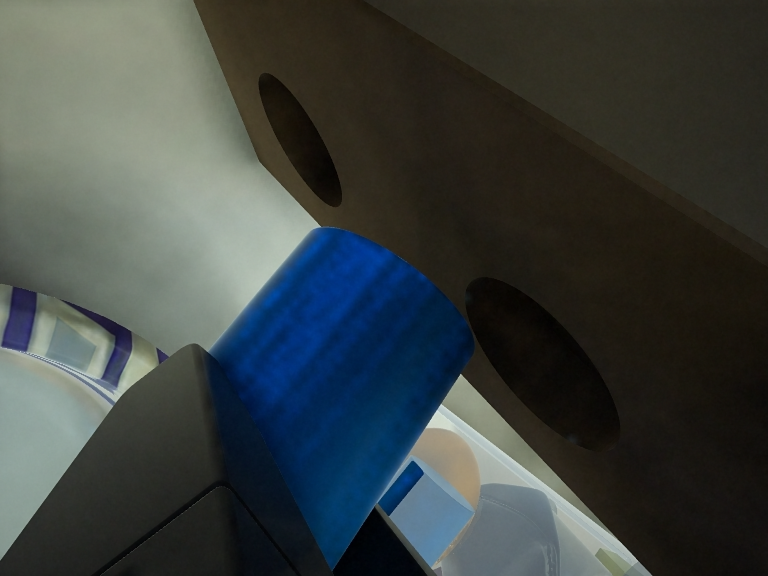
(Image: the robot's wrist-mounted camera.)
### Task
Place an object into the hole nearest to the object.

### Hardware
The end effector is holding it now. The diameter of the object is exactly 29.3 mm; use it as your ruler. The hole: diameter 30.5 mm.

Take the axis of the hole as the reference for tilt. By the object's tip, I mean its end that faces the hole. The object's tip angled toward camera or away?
away
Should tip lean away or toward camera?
toward
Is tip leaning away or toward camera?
away
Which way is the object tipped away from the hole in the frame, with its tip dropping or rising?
rising
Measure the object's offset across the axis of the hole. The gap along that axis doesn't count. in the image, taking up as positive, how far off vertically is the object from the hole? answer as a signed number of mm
+20.4 mm
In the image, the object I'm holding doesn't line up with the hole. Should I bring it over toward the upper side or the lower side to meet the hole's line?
lower
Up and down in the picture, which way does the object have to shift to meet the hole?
Down
